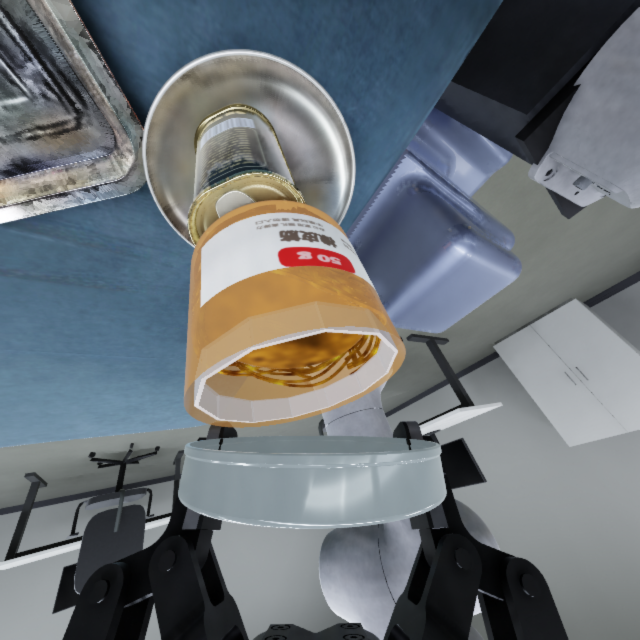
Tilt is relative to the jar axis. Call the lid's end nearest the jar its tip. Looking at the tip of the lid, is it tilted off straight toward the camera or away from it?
Toward

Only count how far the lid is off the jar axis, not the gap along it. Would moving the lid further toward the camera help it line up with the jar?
Yes

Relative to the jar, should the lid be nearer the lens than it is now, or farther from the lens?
Nearer

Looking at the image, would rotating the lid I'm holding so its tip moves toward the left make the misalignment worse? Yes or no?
No

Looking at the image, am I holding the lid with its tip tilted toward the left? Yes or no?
No

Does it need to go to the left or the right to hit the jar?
right
